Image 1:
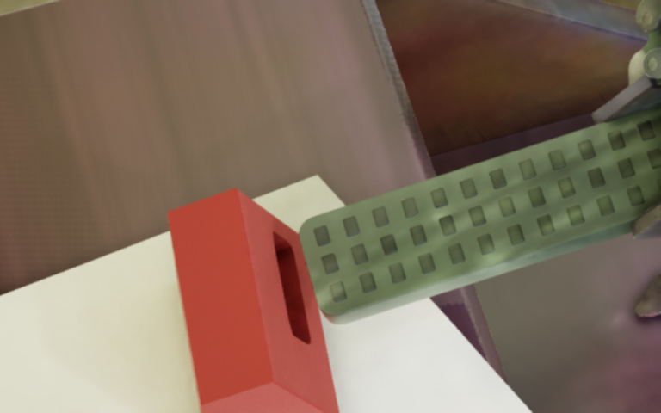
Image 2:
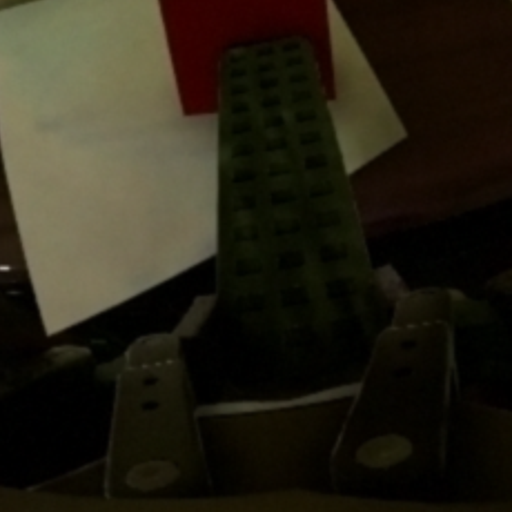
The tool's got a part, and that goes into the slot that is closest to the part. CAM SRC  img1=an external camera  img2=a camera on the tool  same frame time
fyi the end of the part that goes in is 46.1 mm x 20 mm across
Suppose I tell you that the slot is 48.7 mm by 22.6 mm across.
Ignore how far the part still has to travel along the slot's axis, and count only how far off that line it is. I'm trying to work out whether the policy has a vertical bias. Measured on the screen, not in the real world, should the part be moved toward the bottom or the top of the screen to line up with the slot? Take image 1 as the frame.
Bottom
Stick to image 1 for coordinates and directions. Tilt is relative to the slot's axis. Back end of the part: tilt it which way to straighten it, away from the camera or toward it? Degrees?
Toward the camera, 12°
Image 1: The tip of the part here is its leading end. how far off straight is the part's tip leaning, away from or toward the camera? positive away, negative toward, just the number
-12°
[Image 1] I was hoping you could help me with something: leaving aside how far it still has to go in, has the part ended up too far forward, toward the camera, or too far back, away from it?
forward
